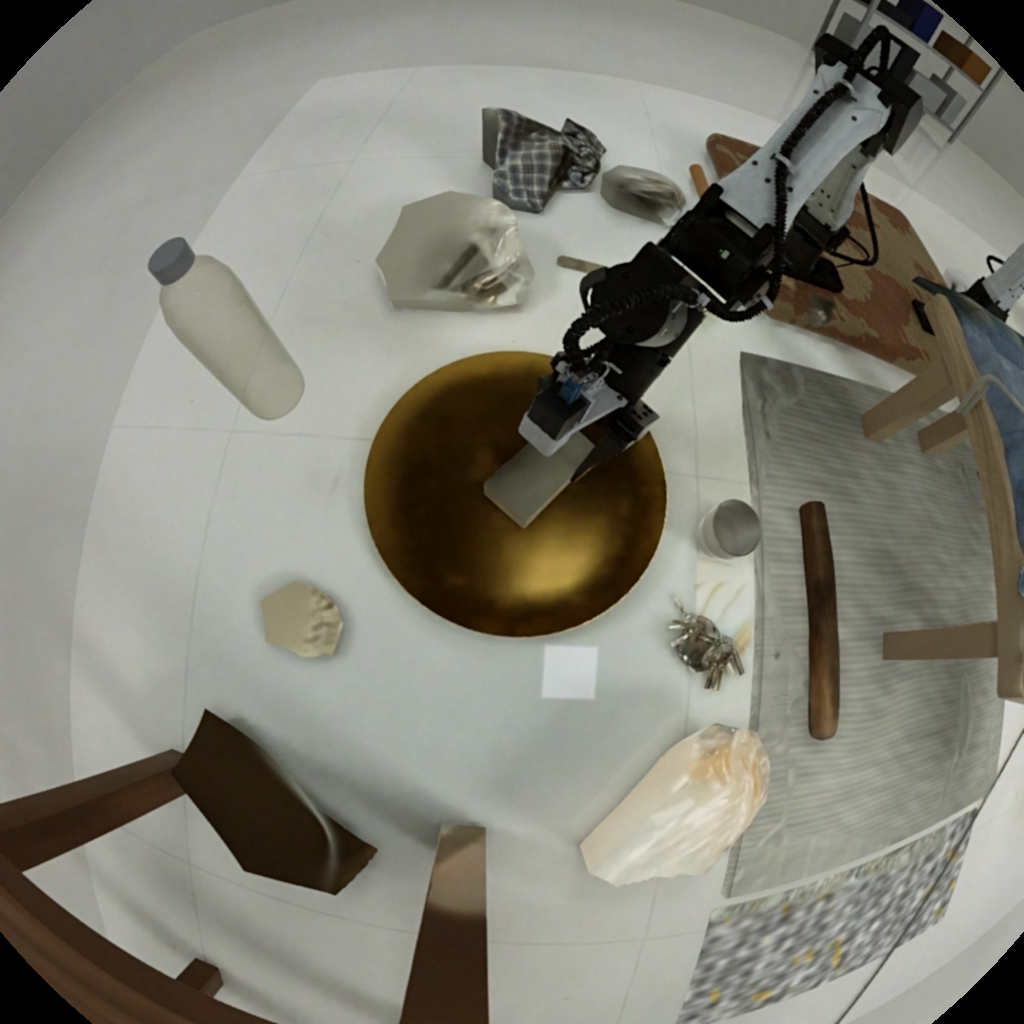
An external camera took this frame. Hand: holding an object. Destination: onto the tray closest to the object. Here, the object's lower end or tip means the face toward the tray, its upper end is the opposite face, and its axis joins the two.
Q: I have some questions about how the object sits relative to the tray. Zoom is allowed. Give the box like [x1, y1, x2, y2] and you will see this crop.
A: [440, 370, 640, 570]
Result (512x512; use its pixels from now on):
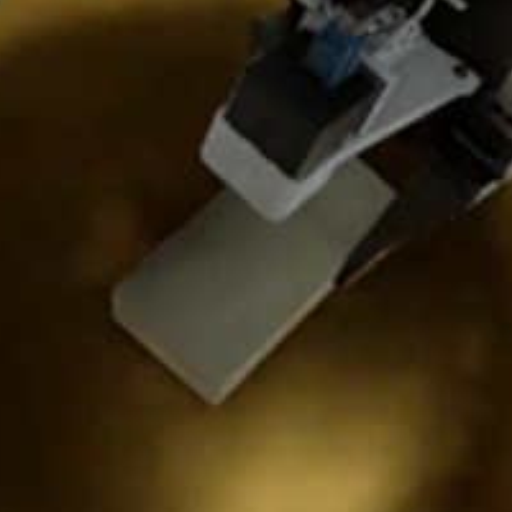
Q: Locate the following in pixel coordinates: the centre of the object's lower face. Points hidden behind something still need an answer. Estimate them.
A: (256, 273)
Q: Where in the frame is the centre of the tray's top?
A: (279, 306)
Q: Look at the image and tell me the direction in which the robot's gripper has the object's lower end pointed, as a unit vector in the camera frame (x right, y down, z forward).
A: [-0.04, 0.27, 0.96]
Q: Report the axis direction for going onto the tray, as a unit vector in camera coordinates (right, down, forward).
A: [-0.03, 0.25, 0.97]
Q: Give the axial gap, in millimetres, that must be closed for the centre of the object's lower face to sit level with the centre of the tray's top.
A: Can't tell exactly at this size: about 0 to 19 mm. A closer look would settle it.
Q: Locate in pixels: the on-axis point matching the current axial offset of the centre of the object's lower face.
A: (280, 305)
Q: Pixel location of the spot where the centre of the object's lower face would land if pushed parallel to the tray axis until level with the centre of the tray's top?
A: (256, 275)
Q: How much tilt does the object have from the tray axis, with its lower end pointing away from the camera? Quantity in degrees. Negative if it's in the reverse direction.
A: -1
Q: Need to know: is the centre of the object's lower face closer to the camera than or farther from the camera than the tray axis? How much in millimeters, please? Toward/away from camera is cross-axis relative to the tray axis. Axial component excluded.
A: 9.5 mm farther
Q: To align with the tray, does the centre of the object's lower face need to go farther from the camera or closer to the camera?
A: closer
